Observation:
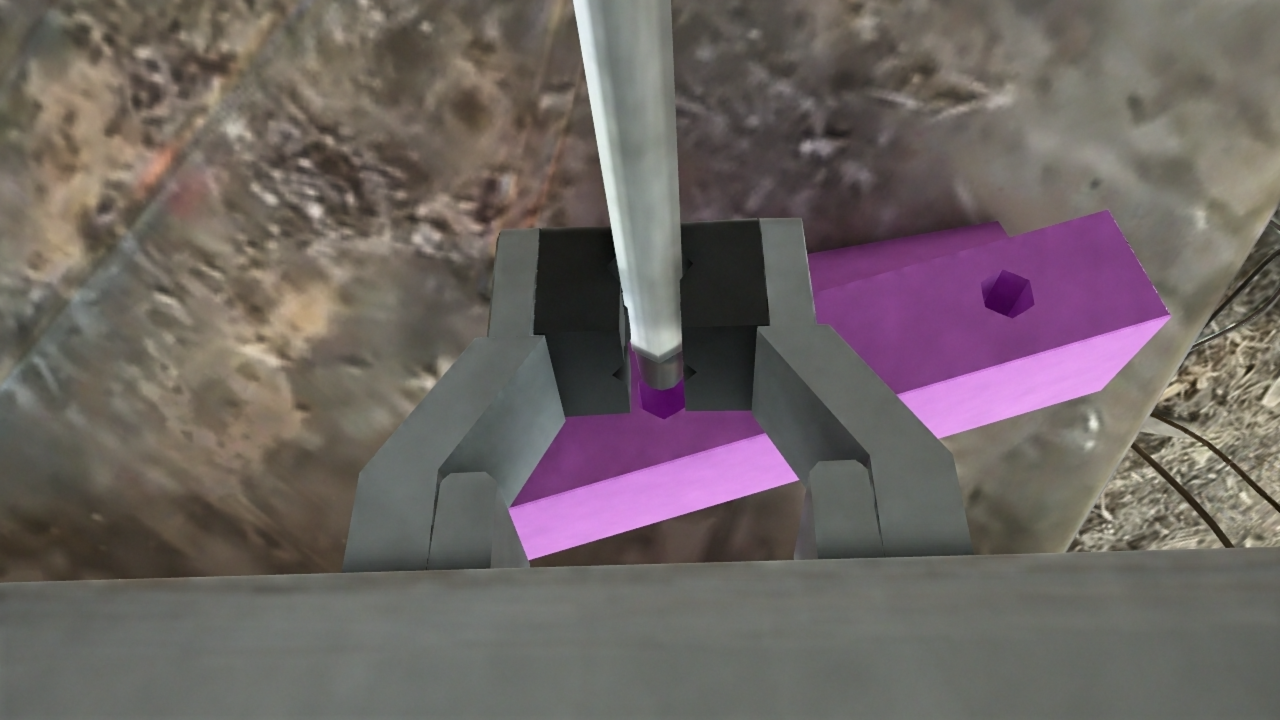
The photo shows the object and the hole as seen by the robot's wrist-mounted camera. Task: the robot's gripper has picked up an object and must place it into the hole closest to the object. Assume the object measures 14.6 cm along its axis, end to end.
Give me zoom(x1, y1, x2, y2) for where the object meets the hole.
zoom(480, 180, 870, 570)
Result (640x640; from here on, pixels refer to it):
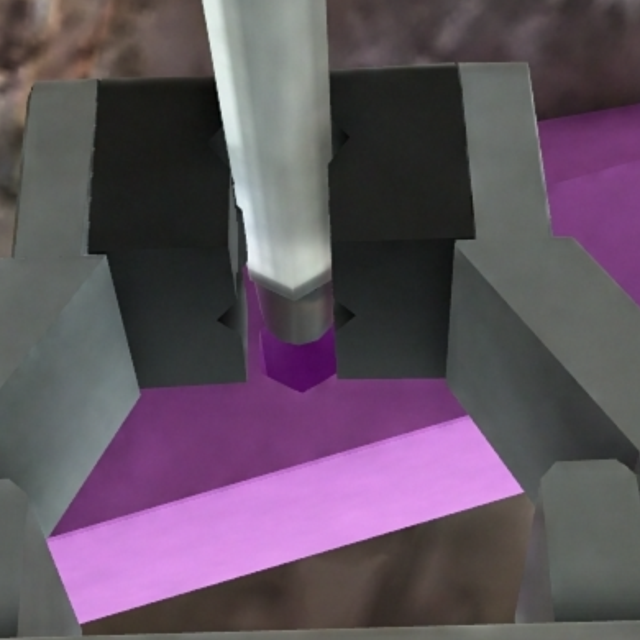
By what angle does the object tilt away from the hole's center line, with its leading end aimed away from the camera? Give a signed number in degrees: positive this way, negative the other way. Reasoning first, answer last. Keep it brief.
Leading end at (298, 314)
30 mm back along its center line: (283, 159)
If it were straight, that would be at (282, 150)
The difference has a component of 8.8 px closer to the camera
At about 11.81 px/mm, that's 8.8 / 11.81 = 0.7 mm
Its back end leans asin(0.7 / 30) = 1° that way, so its leading end points farther from the camera
Answer: 1
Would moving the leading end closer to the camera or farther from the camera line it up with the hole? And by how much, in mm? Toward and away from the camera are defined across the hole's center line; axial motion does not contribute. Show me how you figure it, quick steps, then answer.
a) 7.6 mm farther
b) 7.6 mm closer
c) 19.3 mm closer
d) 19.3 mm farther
Leading end at (298, 314), hole at (300, 349)
Gap along the axis ≈ 26.6 mm
Pushed straight in, it lands at (309, 415)
Its miss has a component of 66.4 px closer to the camera
Scale that way ≈ 8.69 px/mm
Offset = 66.4 / 8.69 = 7.6 mm
Answer: a
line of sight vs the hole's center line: 23 degrees
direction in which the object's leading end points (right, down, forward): [0.06, 0.39, 0.92]
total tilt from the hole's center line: 1 degree
